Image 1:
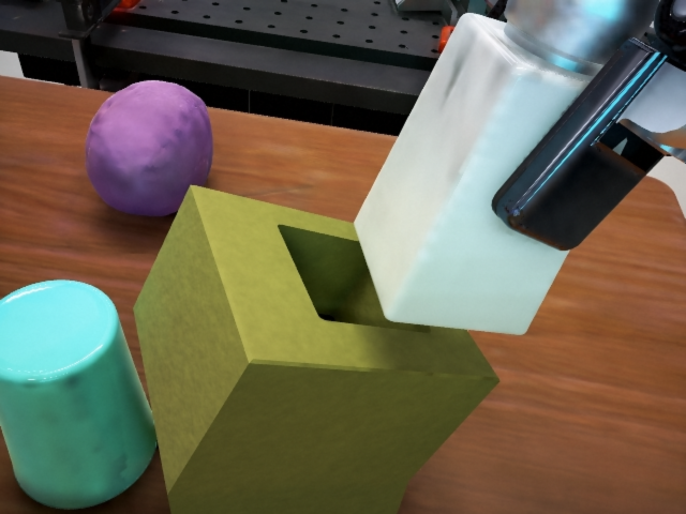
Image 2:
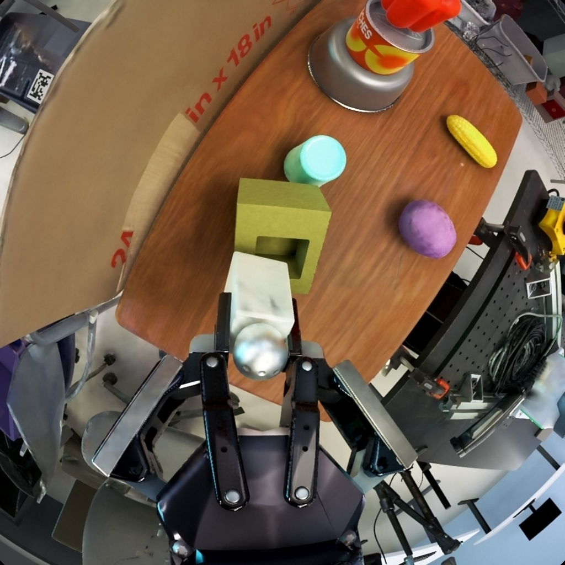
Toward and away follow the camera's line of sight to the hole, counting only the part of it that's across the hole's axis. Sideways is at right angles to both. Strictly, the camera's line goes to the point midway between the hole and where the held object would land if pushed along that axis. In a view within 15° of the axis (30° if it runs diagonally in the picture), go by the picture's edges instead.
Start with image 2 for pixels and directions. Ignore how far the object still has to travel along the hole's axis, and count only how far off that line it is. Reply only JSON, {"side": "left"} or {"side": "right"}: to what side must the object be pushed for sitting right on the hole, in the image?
{"side": "right"}

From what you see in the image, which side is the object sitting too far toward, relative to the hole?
The left

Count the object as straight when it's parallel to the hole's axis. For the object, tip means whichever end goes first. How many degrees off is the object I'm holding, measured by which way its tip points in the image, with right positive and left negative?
-2°

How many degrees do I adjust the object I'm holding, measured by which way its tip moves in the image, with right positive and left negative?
2°

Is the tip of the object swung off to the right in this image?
No.

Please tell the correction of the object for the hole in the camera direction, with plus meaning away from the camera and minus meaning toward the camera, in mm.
-1.7 mm

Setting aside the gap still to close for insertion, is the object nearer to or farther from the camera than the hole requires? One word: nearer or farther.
farther

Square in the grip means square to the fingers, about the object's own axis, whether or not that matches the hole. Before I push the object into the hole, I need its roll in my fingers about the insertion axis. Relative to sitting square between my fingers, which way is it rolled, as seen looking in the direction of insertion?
Clockwise

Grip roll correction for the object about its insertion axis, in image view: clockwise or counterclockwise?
counterclockwise

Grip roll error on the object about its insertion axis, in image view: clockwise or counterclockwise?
clockwise

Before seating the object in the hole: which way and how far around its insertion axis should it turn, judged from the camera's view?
counterclockwise 11°

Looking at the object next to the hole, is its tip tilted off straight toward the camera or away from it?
Its tip is tilted off away from the camera.

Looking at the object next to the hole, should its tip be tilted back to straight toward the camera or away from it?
Its tip should be tilted back toward the camera.

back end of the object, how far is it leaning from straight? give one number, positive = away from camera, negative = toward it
-11°
